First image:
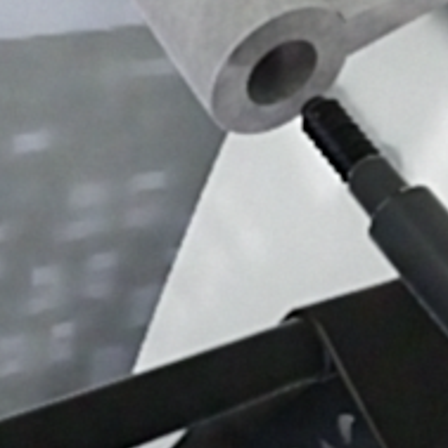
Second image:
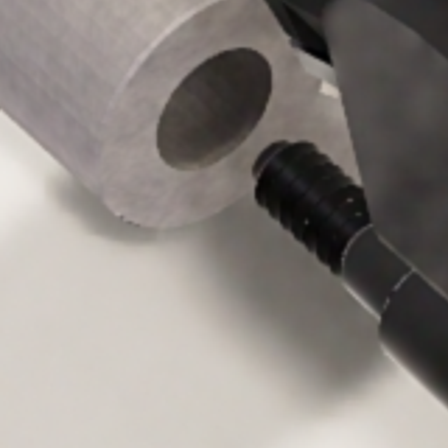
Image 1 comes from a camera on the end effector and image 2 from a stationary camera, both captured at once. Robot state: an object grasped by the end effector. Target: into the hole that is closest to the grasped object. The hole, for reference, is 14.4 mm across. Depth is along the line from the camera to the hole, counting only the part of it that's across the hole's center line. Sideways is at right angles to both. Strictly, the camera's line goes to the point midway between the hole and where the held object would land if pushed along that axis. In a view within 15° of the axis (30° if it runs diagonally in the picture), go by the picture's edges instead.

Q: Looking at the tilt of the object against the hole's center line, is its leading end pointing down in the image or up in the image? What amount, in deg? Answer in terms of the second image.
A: Up, 1 deg
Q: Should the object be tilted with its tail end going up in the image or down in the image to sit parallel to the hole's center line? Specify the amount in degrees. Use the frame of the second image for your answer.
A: Up, 1 deg
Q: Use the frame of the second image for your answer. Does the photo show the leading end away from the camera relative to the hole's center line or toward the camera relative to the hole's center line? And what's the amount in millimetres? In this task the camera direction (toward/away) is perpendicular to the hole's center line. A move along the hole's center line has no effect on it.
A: Away, 0.6 mm
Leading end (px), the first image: (313, 107)
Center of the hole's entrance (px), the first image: (282, 73)
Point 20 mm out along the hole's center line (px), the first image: (345, 150)
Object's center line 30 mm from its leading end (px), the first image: (417, 234)
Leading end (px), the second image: (273, 162)
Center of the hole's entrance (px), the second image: (214, 109)
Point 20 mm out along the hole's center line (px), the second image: (337, 218)
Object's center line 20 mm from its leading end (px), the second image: (396, 274)
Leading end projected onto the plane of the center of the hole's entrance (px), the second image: (216, 112)
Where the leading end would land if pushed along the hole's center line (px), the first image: (285, 72)
